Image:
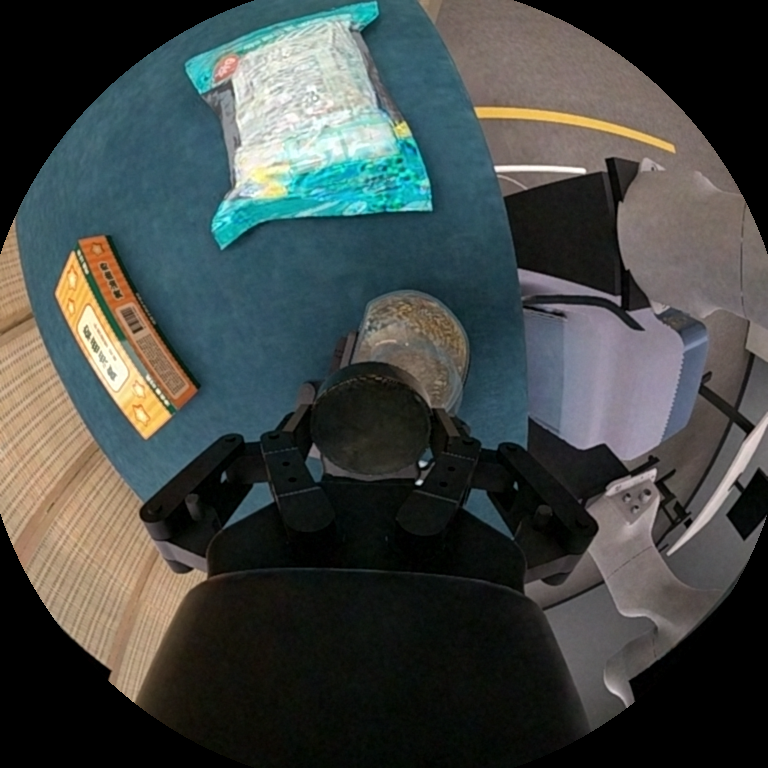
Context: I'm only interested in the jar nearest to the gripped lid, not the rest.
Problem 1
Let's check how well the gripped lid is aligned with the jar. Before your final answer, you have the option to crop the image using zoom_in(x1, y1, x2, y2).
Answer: zoom_in(210, 250, 510, 550)
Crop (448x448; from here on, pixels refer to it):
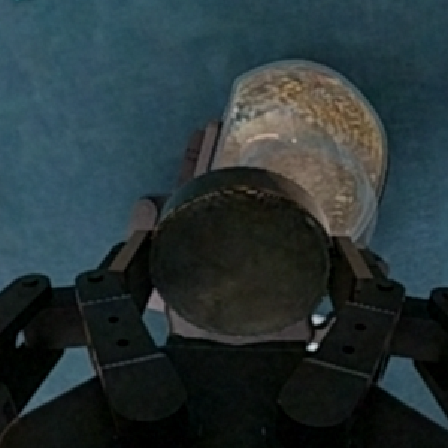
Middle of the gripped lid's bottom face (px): (242, 245)
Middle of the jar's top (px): (300, 222)
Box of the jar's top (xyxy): [220, 147, 377, 284]
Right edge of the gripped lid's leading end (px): (329, 238)
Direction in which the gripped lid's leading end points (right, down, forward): [-0.01, -0.47, 0.88]
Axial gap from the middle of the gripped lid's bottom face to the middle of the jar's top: 4.8 mm
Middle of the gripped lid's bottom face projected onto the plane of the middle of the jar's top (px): (242, 238)
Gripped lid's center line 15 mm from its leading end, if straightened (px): (242, 269)
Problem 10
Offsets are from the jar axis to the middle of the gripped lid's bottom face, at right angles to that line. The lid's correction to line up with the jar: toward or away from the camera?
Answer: Toward
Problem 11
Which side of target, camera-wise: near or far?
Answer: Far.
